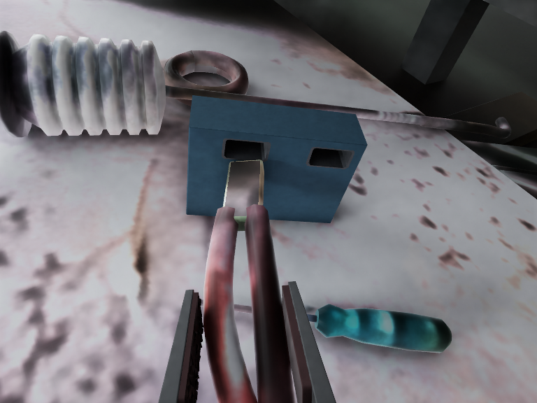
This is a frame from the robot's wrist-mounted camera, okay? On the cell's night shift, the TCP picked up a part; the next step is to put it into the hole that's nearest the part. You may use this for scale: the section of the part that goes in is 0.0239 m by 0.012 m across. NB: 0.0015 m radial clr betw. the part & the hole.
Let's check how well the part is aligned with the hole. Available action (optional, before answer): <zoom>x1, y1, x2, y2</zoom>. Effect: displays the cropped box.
<zoom>150, 100, 350, 300</zoom>
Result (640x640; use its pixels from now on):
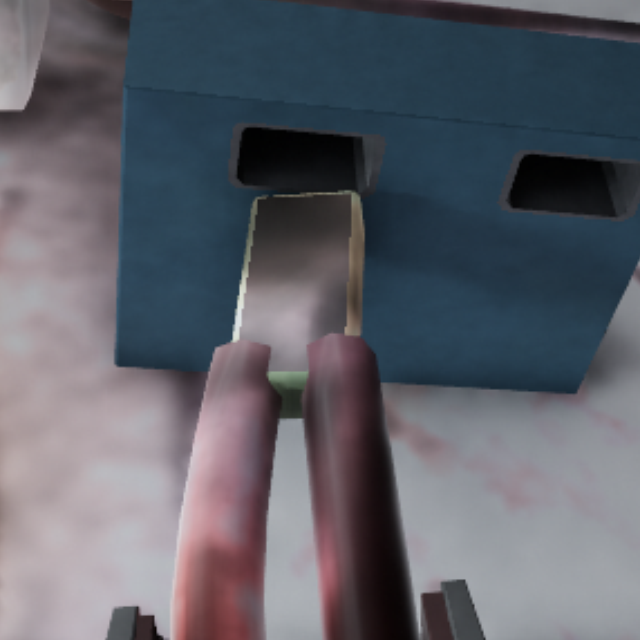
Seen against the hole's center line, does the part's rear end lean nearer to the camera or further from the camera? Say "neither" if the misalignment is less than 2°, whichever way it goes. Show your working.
If it were straight, the part would be seen about 43° from end-on
It's seen about 38° from end-on
Its rear end leans 43 - 38 = 5° nearer to the camera, so its leading end points further from the camera
Final answer: nearer
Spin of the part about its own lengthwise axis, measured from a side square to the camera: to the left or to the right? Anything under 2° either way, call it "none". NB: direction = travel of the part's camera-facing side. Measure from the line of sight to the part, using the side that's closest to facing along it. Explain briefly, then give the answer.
Across its leading end, its midline runs from [256, 217] to [354, 207]
Square to the camera, that would run from [255, 213] to [354, 211]
So it's rolled about 6° to the left
Final answer: left
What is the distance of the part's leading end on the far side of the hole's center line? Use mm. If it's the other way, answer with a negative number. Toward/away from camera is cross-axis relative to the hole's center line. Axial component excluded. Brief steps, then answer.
Leading end at [305, 212], hole at [306, 161]
Gap along the axis ≈ 2.7 mm
Pushed straight in, it lands at [305, 203]
Its miss has a component of 41.8 px further from the camera
Scale that way ≈ 3.71 px/mm
Offset = 41.8 / 3.71 = 11.3 mm
Final answer: 11.3
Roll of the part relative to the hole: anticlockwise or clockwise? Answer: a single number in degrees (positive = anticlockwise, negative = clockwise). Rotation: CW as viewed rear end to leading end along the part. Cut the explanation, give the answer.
15
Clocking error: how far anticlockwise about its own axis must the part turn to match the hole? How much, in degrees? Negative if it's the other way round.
-15
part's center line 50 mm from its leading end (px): [310, 388]
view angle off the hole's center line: 40°
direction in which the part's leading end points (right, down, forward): [-0.06, -0.69, 0.72]
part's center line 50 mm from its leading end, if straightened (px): [314, 403]
